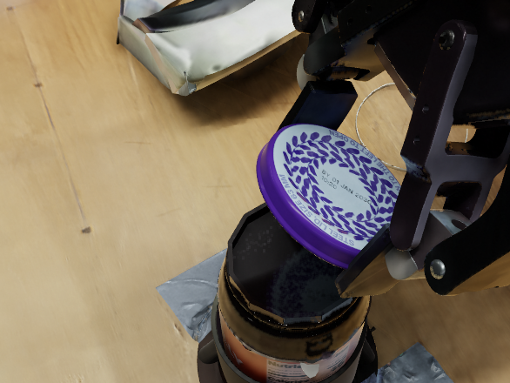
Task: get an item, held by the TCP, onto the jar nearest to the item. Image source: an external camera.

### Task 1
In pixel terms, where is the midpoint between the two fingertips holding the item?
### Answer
(318, 226)
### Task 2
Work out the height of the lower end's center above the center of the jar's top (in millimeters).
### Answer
38
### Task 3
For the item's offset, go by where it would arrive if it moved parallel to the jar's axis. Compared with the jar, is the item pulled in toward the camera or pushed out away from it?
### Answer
Pushed out
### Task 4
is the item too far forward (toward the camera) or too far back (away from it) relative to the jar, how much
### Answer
too far back, 4 mm
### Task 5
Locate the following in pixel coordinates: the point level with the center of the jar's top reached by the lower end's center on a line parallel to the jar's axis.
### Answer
(324, 248)
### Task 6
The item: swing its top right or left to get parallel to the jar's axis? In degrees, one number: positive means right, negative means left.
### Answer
-27
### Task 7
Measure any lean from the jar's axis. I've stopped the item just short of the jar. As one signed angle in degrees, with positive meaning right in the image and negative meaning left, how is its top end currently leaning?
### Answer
27°
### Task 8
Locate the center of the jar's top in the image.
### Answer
(296, 253)
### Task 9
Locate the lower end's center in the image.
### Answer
(331, 201)
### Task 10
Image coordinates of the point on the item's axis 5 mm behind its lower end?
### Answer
(339, 192)
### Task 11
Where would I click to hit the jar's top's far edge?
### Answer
(303, 194)
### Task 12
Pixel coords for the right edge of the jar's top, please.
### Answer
(366, 262)
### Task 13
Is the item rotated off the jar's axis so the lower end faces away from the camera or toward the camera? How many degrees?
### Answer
18° toward
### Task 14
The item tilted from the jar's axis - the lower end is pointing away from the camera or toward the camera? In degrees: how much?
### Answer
18° toward
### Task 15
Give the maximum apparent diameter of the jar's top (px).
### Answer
140
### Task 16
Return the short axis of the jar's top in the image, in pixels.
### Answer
122
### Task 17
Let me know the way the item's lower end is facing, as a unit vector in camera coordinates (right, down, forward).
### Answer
[-0.48, 0.59, 0.65]
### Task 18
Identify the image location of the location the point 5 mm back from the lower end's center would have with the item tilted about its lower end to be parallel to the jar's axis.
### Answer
(333, 194)
